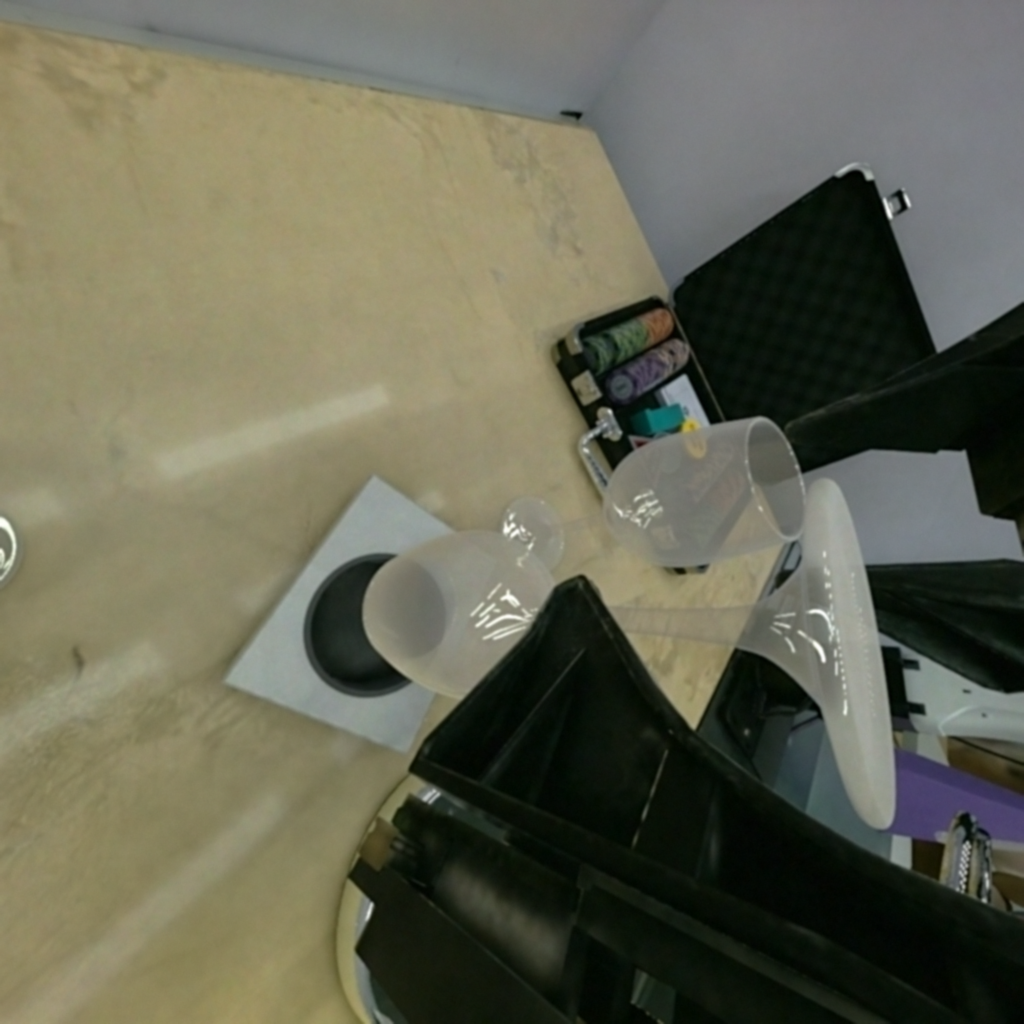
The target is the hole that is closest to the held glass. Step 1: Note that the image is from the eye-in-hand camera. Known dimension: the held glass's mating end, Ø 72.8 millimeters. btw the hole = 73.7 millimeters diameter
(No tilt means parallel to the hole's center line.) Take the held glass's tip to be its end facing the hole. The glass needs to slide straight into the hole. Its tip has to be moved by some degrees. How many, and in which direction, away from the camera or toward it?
9 degrees, away from the camera.

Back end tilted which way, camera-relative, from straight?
Away from the camera.

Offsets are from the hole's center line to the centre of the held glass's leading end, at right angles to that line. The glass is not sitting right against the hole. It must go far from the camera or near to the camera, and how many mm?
Near to the camera, by 15 mm.

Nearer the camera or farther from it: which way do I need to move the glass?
Nearer the camera.

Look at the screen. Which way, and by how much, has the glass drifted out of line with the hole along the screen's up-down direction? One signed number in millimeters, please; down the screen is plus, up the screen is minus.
-10 mm
